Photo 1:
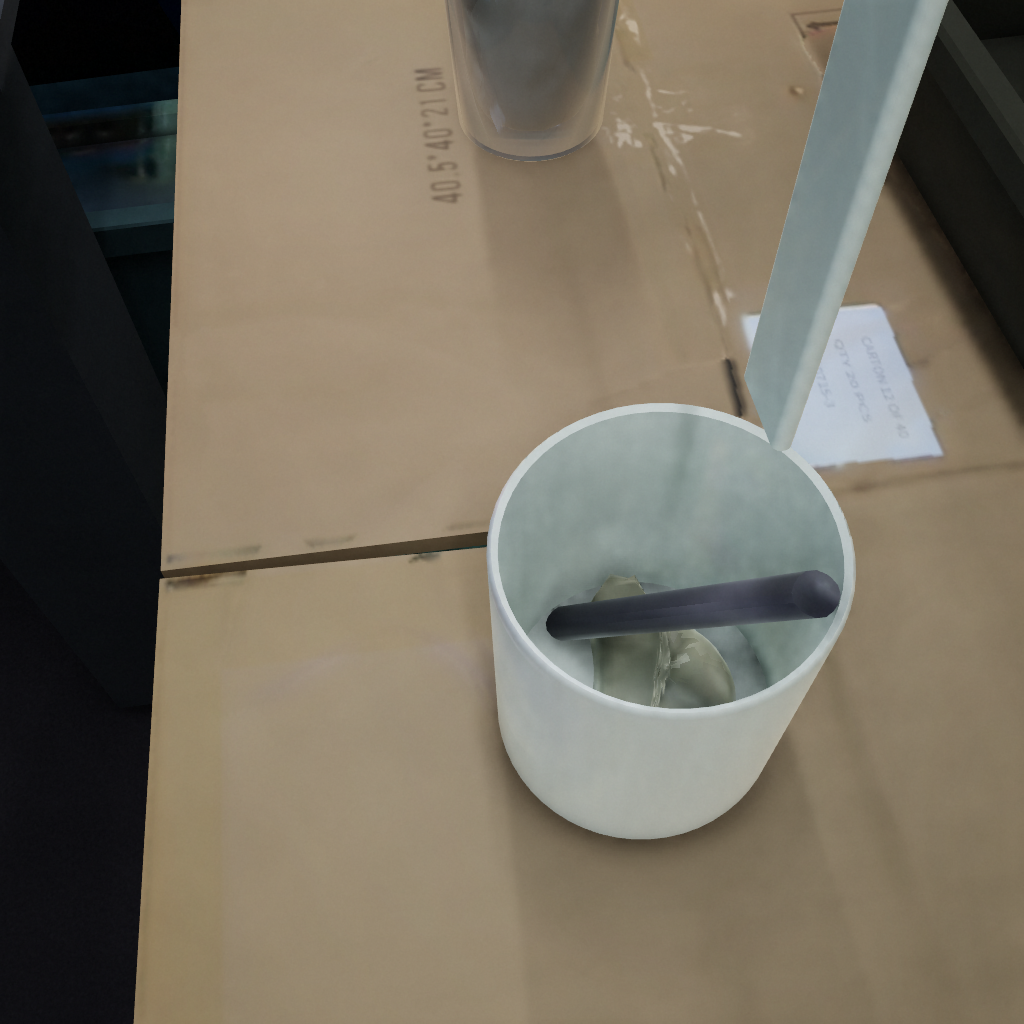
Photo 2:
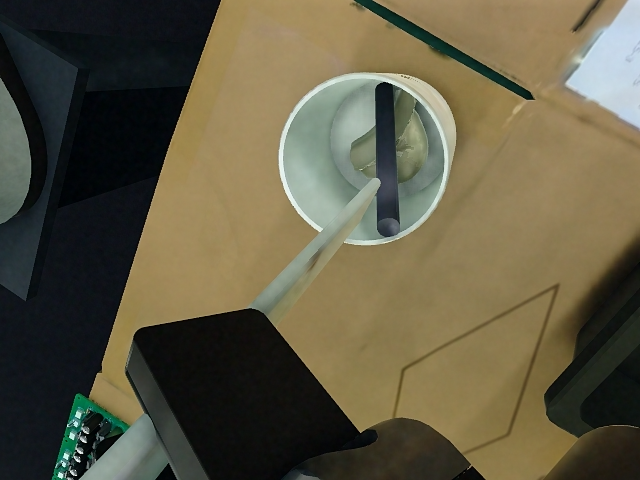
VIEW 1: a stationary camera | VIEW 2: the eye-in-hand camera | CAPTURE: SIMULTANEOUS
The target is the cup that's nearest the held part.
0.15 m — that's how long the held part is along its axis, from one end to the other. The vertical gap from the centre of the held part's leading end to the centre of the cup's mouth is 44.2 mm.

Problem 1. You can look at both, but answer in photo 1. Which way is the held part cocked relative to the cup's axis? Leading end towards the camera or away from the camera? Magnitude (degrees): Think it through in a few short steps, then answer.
If it were straight, the held part would be seen about 40° from end-on
It's seen about 39° from end-on
Its back end leans 40 - 39 = 1° towards the camera, so its leading end points away from the camera
=> away, 1°
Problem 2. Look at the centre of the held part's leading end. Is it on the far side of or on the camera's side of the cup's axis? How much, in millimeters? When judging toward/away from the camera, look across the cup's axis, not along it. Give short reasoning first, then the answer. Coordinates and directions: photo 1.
Photo 1: leading end at (766, 411), cup at (669, 544)
Photo 2: leading end at (365, 201), cup at (359, 163)
Let g be the gap along the axis, d the offset away from photo 1's camera, and s the offset to the right in photo 1
s ≈ 12.4 mm
In photo 1 it looks 28.9 mm out along the axis: 0.53 g + 0.84 d - 0.04 s = 28.9
In photo 2 it looks 6.8 mm out along the axis: 0.28 g - 0.96 d + 0.06 s = 6.8
Solving: g = 44.8 mm, d = 6.7 mm
=> far side, 6.7 mm
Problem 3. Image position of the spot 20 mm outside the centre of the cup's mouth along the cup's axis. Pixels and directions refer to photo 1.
(680, 494)
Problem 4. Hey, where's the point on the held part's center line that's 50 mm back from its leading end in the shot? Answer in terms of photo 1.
(827, 208)
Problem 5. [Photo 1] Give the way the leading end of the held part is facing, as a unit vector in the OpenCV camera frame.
[0.02, 0.54, 0.84]
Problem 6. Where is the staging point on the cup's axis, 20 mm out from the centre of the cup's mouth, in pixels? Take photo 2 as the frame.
(348, 172)
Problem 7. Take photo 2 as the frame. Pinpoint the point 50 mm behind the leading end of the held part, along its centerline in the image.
(326, 245)
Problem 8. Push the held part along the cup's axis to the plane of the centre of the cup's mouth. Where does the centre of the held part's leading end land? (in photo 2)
(385, 177)
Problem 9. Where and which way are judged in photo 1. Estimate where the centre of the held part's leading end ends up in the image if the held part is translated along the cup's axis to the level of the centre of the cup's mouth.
(729, 533)
